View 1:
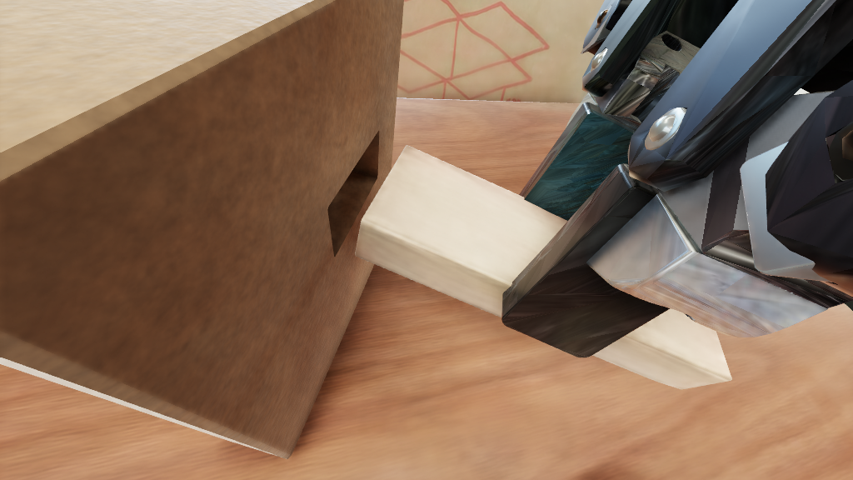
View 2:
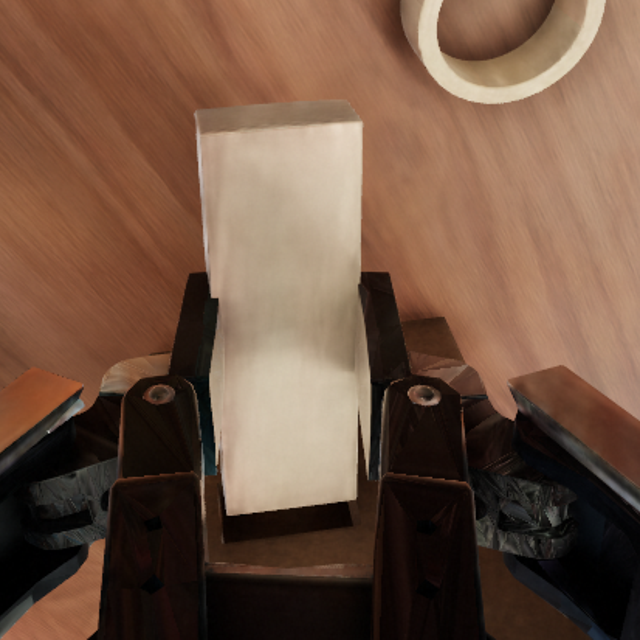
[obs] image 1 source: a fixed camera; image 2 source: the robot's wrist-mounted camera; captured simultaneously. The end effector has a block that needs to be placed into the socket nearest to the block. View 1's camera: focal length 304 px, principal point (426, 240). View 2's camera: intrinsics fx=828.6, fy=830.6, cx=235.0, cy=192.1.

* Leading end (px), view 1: (380, 197)
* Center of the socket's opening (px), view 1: (357, 190)
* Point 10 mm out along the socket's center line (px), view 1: (395, 201)
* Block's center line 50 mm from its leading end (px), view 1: (556, 272)
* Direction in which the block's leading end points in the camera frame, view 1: [-0.92, -0.39, -0.06]
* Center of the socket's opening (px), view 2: (286, 501)
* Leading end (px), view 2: (287, 485)
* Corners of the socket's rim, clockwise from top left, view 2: (215, 479), (346, 462), (362, 524), (221, 544)
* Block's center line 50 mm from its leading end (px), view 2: (279, 299)
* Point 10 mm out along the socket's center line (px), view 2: (284, 473)
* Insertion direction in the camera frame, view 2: [0.08, 0.83, 0.55]
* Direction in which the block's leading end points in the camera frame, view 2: [0.06, 0.91, 0.42]
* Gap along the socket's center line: 6 mm
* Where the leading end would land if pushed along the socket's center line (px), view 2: (288, 502)
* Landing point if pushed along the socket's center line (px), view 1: (357, 190)
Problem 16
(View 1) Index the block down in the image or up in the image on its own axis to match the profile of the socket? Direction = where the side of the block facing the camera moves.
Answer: Up
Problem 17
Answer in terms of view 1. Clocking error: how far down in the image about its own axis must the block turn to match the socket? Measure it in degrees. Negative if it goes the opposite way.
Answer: -1.9
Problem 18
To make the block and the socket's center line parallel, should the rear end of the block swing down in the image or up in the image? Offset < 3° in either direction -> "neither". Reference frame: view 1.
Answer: Up
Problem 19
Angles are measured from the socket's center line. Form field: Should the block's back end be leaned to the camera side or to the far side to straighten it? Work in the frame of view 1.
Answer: The back end should be leaned 4.5° to the camera side.
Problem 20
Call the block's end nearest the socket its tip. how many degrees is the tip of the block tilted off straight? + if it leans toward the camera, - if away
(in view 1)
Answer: +4.5°
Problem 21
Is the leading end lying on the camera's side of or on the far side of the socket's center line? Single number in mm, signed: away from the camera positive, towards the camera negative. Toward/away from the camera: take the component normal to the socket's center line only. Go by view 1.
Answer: 0
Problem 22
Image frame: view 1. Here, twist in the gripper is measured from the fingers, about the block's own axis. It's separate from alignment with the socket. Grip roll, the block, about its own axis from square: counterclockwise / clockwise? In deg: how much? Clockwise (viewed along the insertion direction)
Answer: Counterclockwise, 10.1°
